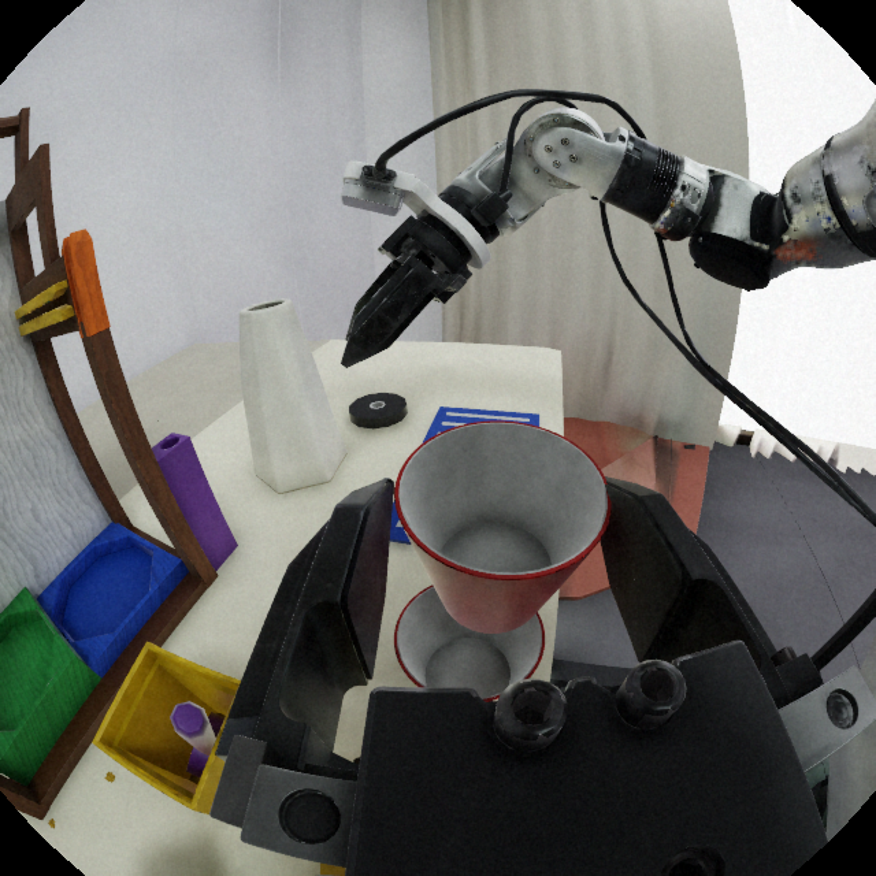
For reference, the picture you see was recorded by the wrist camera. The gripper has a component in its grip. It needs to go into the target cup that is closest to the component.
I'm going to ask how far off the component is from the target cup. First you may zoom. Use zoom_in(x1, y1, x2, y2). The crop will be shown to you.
zoom_in(250, 430, 630, 810)
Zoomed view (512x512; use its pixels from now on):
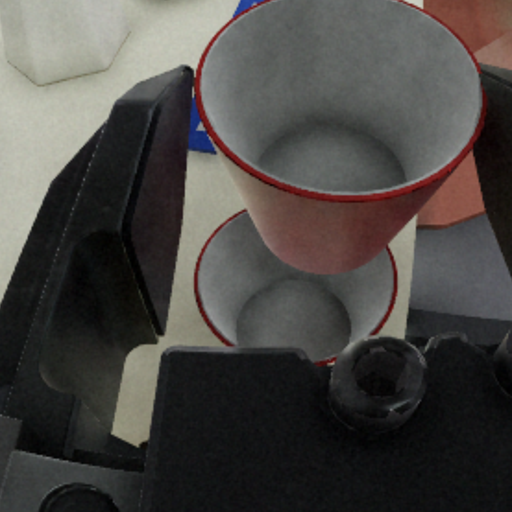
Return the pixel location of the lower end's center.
x=325, y=212
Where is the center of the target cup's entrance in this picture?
x=296, y=274
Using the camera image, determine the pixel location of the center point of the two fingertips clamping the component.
x=336, y=67
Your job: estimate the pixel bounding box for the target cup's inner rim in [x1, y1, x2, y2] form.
[200, 201, 390, 362]
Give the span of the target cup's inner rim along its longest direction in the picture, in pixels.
191 px
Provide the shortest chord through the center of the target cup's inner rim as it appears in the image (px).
160 px
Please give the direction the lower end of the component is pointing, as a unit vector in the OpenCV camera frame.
[0.04, 0.79, 0.62]
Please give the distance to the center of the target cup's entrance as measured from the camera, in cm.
14.3 cm
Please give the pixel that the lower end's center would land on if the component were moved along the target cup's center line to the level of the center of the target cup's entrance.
x=322, y=245
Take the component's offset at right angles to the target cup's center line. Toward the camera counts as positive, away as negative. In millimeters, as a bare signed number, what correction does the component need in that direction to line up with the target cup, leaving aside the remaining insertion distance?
10.2
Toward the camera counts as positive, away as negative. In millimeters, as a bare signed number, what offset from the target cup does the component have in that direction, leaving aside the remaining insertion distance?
-10.2
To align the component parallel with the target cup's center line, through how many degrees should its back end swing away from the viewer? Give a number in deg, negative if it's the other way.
6
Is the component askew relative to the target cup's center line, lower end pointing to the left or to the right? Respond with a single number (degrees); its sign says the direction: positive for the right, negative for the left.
-1
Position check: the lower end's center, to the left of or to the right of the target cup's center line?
Right
